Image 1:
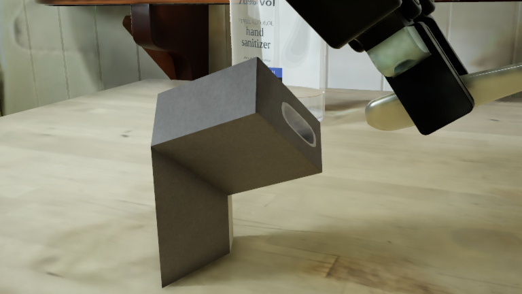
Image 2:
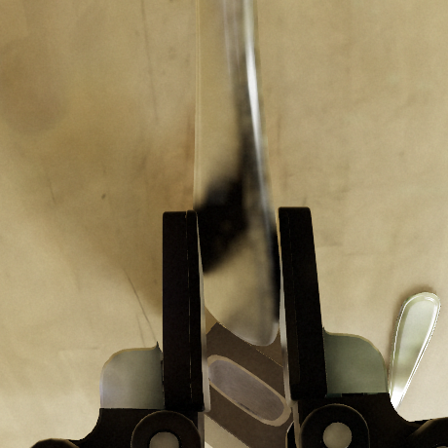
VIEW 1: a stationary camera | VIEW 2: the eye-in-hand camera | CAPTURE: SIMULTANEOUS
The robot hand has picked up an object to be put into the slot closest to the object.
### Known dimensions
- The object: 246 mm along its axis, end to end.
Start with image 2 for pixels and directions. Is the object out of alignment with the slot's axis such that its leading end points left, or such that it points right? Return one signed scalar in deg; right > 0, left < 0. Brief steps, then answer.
Leading end at (239, 329)
50 mm back along its center line: (231, 199)
If it were straight, that would be at (226, 200)
The difference has a component of 5.4 px right
At about 5.61 px/mm, that's 5.4 / 5.61 = 1.0 mm
Its tail end leans asin(1.0 / 50) = 1° that way, so its leading end points left
=> -1

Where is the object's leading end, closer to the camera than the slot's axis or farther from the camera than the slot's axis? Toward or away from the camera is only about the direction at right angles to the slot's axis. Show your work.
Image 2: leading end at (239, 329), slot at (244, 389)
Image 1: leading end at (367, 119), slot at (299, 125)
Let g be the gap along the axis, d the offset away from image 2's camera, and s the offset to the right in image 2
s ≈ 0.2 mm
In image 2 it looks 15.7 mm out along the axis: 0.35 g + 0.94 d = 15.7
In image 1 it looks 27.5 mm out along the axis: 0.92 g + 0.06 d - 0.38 s = 27.5
Solving: g = 29.6 mm, d = 5.7 mm
=> Farther
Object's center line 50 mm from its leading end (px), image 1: (494, 85)
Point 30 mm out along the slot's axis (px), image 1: (364, 106)
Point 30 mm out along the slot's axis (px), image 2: (240, 348)
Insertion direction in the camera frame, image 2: [0.04, 0.57, 0.82]
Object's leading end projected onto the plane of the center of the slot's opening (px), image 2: (243, 372)
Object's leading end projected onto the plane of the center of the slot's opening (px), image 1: (303, 137)
